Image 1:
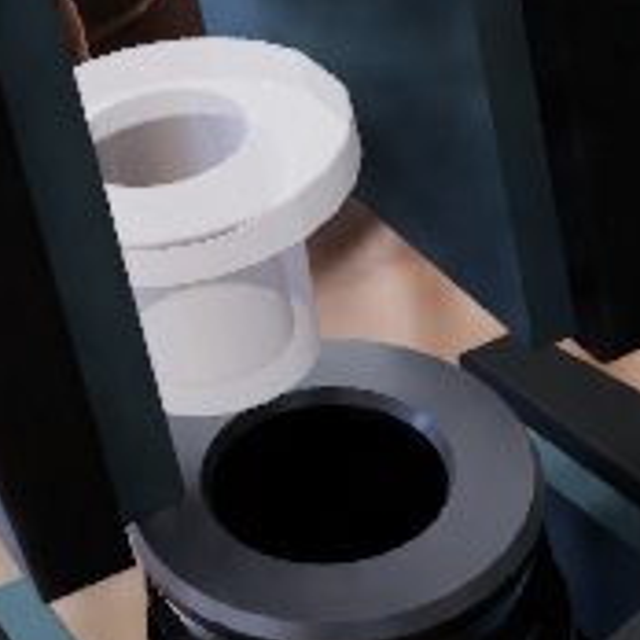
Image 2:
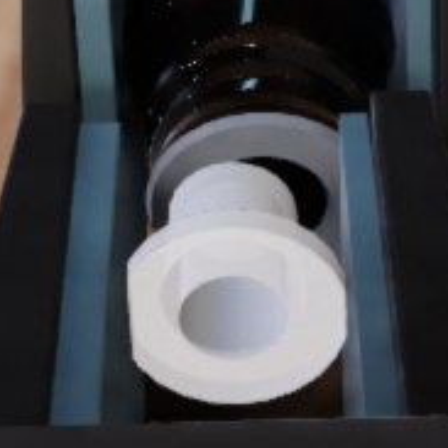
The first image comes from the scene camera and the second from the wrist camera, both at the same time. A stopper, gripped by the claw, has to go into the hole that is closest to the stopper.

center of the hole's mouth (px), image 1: (325, 472)
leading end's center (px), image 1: (214, 349)
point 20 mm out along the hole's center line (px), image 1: (258, 137)
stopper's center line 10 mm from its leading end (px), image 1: (170, 178)
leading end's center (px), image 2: (232, 212)
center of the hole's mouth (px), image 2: (262, 209)
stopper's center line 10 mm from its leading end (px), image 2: (233, 297)
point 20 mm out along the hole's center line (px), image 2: (267, 396)
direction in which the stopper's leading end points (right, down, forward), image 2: [0.01, -0.50, 0.86]
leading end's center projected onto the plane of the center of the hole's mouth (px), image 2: (232, 166)
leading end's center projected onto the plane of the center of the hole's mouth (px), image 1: (232, 431)
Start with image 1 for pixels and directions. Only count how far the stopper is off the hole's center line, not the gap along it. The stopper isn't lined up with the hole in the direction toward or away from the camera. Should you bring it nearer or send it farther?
Nearer
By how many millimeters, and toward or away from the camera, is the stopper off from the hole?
3.6 mm away from the camera.
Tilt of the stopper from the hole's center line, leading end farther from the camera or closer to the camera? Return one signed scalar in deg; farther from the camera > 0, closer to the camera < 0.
-4
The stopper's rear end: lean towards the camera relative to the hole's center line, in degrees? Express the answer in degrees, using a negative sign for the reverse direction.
-4
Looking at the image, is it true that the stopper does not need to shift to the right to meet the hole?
No
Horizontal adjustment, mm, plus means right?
3.8 mm
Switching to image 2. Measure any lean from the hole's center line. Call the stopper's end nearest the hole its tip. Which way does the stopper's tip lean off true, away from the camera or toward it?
Away
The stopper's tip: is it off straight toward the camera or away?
Away, by 5°.
